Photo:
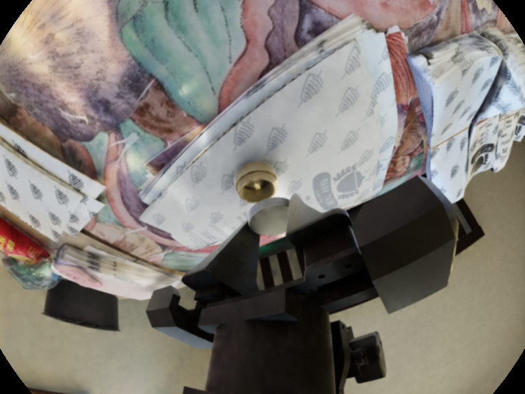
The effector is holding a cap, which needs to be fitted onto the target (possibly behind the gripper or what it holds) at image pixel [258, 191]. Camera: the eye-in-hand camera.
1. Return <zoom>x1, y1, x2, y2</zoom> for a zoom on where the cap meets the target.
<zoom>230, 150, 330, 250</zoom>
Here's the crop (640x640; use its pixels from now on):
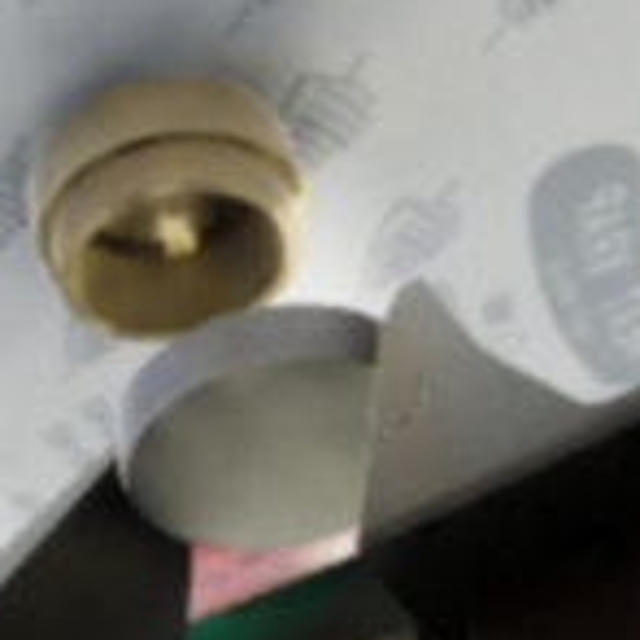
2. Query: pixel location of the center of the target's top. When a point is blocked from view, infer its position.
[180, 267]
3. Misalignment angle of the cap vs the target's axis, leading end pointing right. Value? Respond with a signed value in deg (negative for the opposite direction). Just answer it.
+2.4
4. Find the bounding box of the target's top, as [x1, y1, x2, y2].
[57, 180, 300, 342]
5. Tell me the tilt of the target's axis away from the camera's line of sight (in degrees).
51.0°
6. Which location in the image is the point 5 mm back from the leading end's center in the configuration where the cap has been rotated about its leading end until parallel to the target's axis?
[282, 444]
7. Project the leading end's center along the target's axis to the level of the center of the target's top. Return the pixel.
[233, 249]
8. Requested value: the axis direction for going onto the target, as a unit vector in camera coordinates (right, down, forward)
[-0.18, -0.78, 0.61]
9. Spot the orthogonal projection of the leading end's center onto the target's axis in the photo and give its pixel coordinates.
[215, 430]
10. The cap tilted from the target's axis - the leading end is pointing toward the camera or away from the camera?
Away
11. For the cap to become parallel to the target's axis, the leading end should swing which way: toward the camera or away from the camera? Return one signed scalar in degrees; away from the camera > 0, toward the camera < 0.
-5.7
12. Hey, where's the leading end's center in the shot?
[273, 410]
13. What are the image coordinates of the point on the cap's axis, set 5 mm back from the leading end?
[280, 442]
